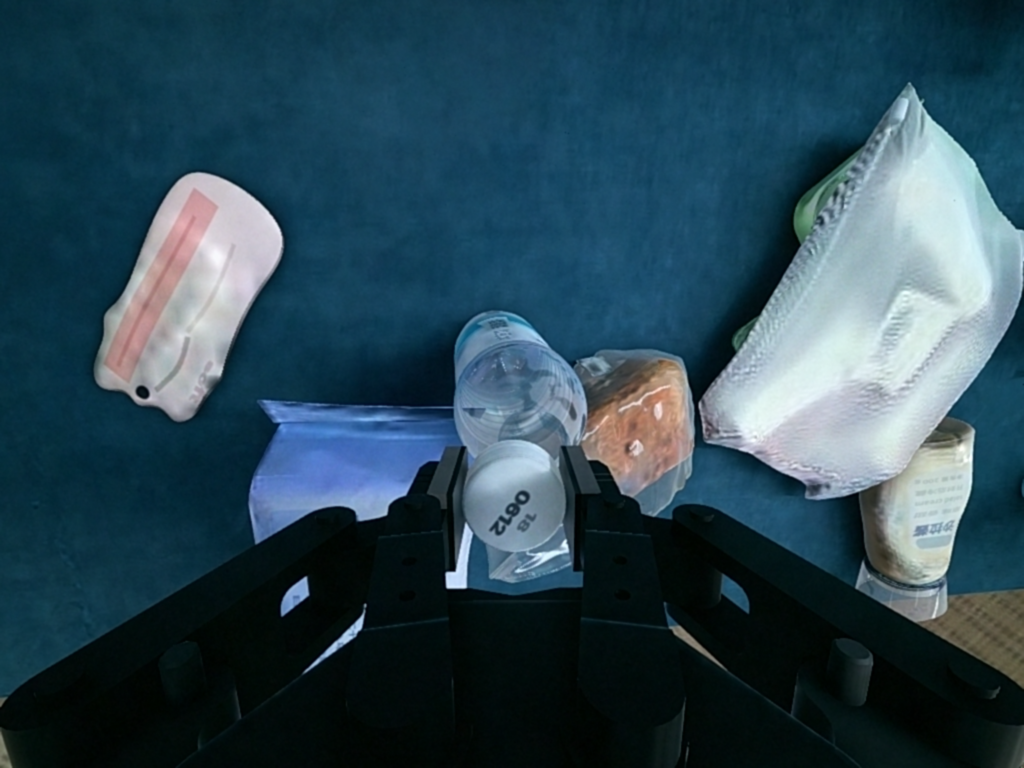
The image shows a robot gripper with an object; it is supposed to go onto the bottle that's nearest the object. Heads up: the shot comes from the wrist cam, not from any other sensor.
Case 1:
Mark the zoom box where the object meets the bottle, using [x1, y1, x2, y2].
[370, 360, 610, 600]
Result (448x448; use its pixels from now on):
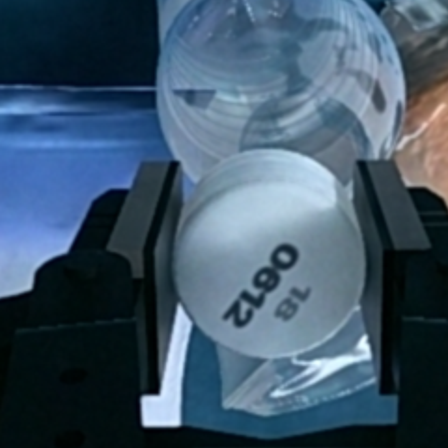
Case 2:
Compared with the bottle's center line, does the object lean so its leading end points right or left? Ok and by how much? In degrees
Right, 5°
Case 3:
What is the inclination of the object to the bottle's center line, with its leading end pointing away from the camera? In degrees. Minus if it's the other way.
+7
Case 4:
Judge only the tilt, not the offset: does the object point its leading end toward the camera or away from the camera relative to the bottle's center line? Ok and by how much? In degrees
Away, 7°
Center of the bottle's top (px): (316, 183)
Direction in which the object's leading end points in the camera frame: [0.00, -0.22, 0.98]
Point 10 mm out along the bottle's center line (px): (326, 208)
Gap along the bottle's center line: 12 mm
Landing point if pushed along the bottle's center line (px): (259, 198)
